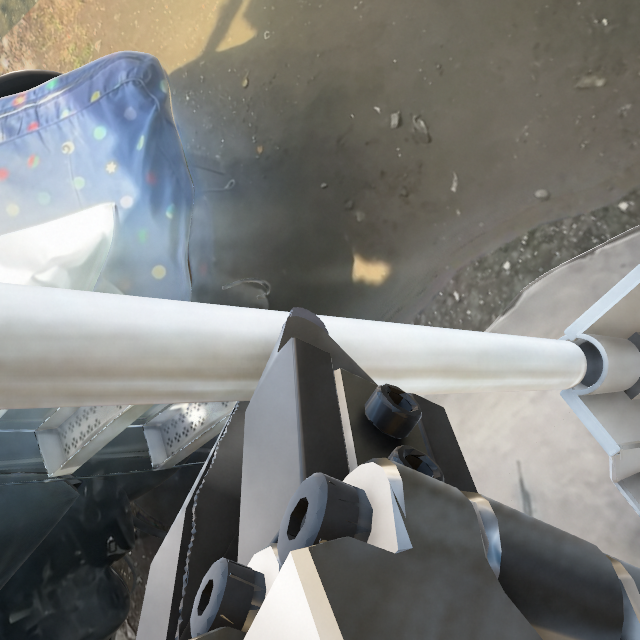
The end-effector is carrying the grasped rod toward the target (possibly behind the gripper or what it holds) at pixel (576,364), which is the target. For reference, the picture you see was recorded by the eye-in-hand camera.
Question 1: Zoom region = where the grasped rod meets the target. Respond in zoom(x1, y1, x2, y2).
zoom(440, 250, 640, 450)
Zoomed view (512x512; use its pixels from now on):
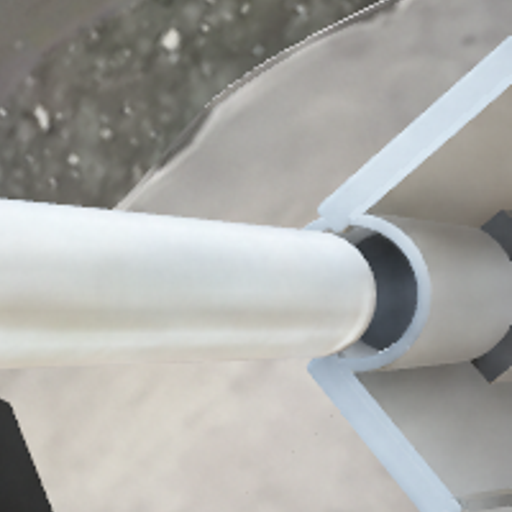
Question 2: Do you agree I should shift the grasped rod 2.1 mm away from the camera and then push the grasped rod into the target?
Not yet. That move goes the wrong way. Move the grasped rod 2.1 mm toward the camera. Then slide it straight in.
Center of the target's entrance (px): (349, 291)
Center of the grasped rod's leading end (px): (313, 294)
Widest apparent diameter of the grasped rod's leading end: 128 px
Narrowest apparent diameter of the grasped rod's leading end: 124 px
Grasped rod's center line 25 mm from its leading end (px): (217, 291)
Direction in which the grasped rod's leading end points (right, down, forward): [0.65, 0.06, 0.75]
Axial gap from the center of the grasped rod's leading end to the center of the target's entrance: 5.0 mm
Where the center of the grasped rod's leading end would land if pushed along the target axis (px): (331, 294)
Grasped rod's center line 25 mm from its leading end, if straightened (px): (215, 295)
